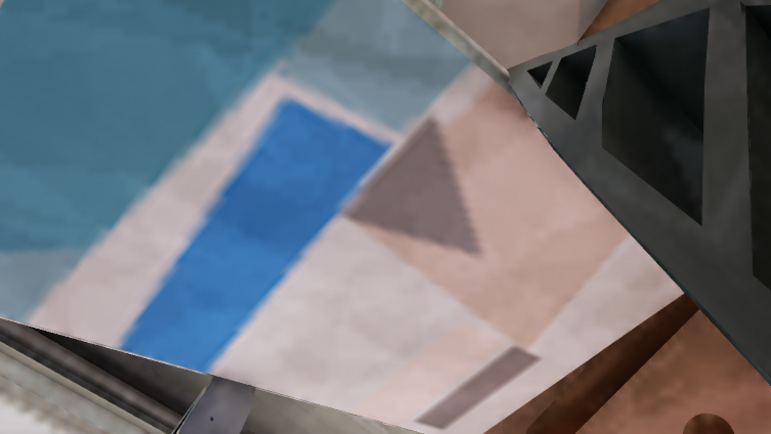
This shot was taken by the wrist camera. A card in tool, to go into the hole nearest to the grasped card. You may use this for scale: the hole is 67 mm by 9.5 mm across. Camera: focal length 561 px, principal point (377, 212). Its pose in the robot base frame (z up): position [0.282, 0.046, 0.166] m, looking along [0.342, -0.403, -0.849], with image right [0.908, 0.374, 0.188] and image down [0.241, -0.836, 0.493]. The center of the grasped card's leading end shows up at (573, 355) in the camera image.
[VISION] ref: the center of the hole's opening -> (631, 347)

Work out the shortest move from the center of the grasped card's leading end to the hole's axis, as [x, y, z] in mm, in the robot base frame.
[1.0, 5.7, -2.4]
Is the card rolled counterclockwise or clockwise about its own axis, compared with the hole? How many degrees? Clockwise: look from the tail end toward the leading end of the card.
8 degrees clockwise
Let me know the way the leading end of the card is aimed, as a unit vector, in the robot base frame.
[0.95, -0.28, -0.12]
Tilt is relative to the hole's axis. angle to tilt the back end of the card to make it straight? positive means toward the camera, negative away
-9°
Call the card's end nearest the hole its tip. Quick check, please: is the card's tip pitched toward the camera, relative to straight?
No
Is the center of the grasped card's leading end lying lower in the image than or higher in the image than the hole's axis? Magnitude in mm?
6.2 mm lower
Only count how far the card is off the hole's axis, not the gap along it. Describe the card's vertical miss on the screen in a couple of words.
Too far down
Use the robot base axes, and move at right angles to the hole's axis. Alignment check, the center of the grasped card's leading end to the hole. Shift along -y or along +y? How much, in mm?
5.7 mm +y
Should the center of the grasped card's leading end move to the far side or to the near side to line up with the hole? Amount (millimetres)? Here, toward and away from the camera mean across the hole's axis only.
0.3 mm to the near side
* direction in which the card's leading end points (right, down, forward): [0.73, 0.41, 0.54]
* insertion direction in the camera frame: [0.83, 0.39, 0.41]
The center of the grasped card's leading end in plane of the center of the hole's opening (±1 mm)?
no
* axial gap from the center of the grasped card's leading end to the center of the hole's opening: 14.2 mm
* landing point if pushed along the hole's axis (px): (619, 374)
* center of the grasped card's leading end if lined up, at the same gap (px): (586, 327)
